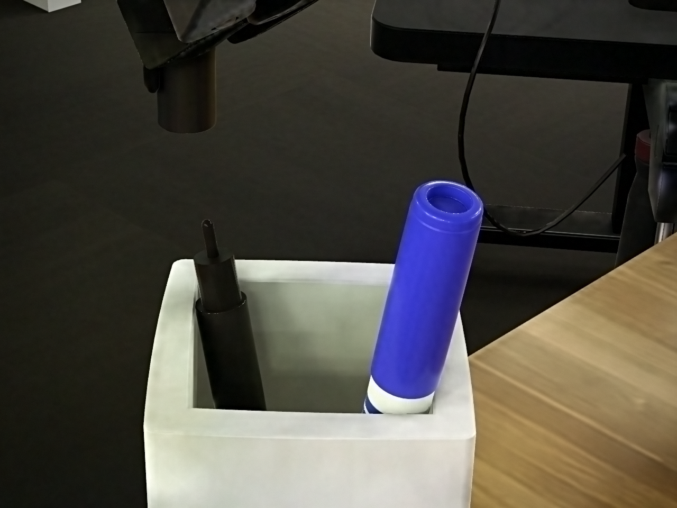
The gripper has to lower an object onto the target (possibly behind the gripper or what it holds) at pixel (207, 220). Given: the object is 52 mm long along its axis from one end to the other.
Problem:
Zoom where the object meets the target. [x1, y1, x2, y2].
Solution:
[40, 20, 300, 280]
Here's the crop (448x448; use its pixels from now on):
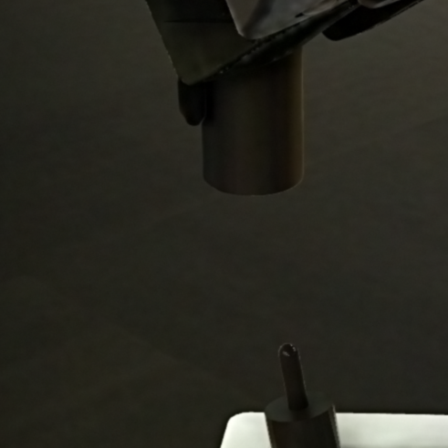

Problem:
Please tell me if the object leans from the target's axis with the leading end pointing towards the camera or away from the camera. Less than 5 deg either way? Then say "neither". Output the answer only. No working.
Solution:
neither

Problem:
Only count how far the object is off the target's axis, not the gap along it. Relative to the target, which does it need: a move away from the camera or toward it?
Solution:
away

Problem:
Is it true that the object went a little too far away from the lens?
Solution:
No

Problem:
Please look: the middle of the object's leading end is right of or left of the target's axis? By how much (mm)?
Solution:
4 mm left

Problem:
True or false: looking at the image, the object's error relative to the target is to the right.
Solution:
False

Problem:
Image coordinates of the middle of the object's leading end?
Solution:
x=253, y=176

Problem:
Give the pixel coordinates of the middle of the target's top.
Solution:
x=288, y=345

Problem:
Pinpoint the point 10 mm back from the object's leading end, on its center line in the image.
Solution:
x=251, y=101

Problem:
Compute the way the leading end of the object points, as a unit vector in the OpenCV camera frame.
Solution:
[-0.03, 0.88, 0.48]

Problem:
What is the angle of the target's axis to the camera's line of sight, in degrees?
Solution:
61

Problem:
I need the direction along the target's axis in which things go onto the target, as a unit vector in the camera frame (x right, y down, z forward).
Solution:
[-0.03, 0.87, 0.50]

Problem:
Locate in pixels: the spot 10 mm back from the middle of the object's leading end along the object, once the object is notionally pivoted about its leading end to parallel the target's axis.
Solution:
x=251, y=101

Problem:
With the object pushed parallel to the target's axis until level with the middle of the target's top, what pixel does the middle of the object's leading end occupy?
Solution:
x=257, y=350
